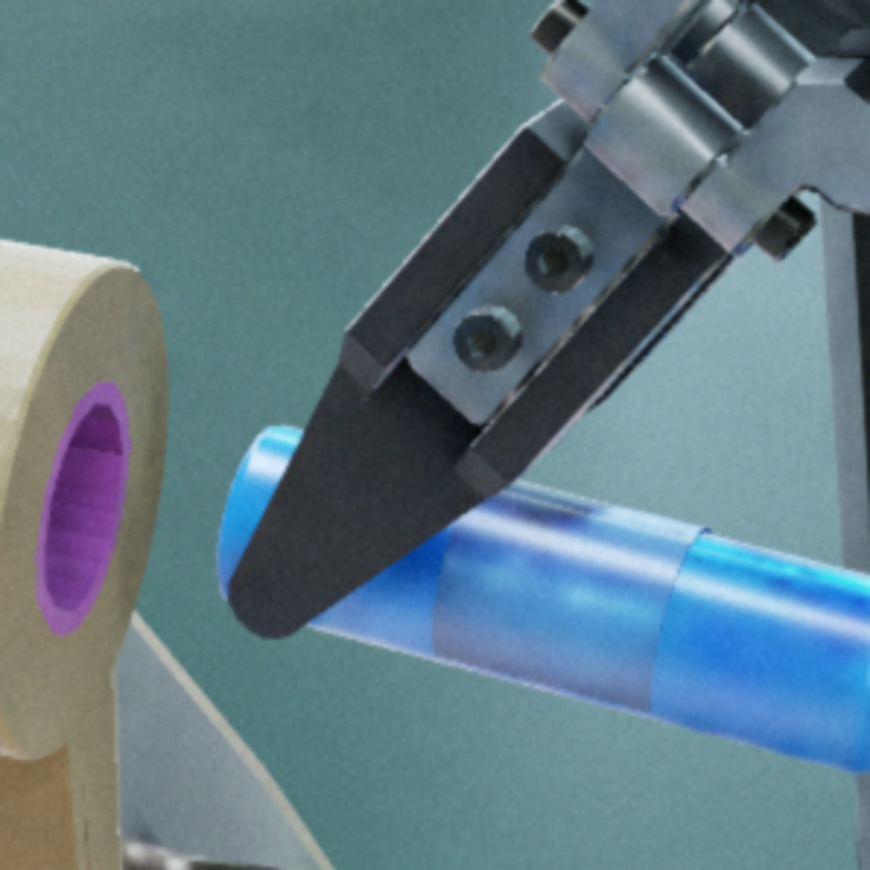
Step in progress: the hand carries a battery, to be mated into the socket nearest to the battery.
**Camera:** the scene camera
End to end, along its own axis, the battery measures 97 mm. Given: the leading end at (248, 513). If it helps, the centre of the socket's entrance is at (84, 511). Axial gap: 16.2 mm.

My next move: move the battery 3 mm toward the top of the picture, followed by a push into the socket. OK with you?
No. That move goes the wrong way. Swing the battery's rear end 4° toward the top of the picture, pivoting on its leading end. Shift the battery 3 mm toward the bottom of the picture. Then guide it straight in.
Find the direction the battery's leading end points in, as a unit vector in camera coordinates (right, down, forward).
[-0.92, -0.24, 0.30]
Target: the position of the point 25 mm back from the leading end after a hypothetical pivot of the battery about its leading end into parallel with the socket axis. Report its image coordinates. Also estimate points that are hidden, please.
(499, 560)
